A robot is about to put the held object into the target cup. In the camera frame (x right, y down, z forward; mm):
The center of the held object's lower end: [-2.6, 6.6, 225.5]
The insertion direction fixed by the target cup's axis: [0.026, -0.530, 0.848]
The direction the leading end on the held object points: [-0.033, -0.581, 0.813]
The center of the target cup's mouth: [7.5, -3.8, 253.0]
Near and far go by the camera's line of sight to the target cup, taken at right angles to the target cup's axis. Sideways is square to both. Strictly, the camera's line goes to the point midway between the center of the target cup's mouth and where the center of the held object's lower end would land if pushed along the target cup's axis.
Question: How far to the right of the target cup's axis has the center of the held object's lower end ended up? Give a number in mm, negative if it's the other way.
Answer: -9
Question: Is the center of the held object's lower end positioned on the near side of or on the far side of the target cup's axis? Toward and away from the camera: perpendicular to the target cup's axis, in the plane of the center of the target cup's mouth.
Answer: near side
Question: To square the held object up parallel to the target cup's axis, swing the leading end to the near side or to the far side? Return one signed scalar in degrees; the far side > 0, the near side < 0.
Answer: 3
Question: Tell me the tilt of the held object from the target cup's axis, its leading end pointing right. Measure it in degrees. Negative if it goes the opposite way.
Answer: -3
